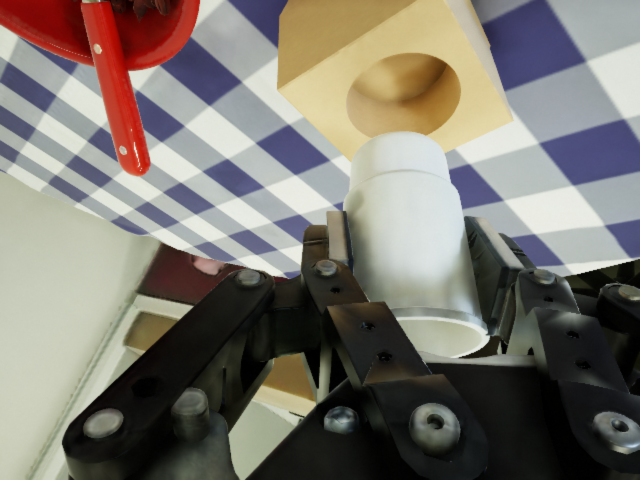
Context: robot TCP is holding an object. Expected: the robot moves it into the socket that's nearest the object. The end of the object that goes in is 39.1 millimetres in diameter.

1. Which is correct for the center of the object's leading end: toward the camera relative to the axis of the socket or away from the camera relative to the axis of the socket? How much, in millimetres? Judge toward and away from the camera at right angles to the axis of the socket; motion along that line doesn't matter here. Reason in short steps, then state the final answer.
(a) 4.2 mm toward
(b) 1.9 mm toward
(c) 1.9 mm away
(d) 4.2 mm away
Leading end at [397, 155], socket at [402, 101]
Gap along the axis ≈ 28.9 mm
Pushed straight in, it lands at [389, 100]
Its miss has a component of 3.7 px toward the camera
Scale that way ≈ 1.96 px/mm
Offset = 3.7 / 1.96 = 1.9 mm
So: b
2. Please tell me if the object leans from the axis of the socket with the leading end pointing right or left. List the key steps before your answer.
Leading end at [397, 155]
50 mm back along its center line: [405, 283]
If it were straight, that would be at [414, 277]
The difference has a component of 10.3 px left
At about 3.3 px/mm, that's 10.3 / 3.3 = 3.1 mm
Its back end leans asin(3.1 / 50) = 4° that way, so its leading end points right
So: right
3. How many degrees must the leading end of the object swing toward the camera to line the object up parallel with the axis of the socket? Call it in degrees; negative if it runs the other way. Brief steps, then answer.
If it were straight, the object would be seen about 48° from end-on
It's seen about 52° from end-on
Its back end leans 52 - 48 = 4° away from the camera, so its leading end points toward the camera
So: -4
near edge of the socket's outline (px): [396, 54]
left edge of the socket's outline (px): [347, 113]
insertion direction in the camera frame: [-0.02, -0.83, 0.56]
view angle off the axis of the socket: 42 degrees
